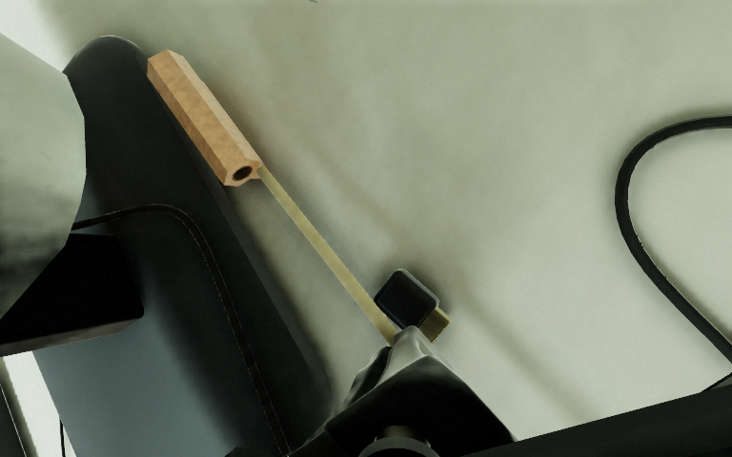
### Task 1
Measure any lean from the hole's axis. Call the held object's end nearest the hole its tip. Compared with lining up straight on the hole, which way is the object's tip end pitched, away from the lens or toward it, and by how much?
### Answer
Away from the lens, 6°
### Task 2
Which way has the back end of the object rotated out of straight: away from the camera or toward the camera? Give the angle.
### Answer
Toward the camera, 6°
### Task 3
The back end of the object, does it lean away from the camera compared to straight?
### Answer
No
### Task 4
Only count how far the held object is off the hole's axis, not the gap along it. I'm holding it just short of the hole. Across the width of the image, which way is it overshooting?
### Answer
To the right.
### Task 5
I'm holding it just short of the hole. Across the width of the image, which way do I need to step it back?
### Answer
To the left.
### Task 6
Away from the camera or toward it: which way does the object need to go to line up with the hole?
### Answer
toward
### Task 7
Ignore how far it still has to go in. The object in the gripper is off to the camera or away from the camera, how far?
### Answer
Away from the camera, 4 mm.
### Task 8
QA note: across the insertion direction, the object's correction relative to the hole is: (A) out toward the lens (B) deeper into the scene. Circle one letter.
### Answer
A
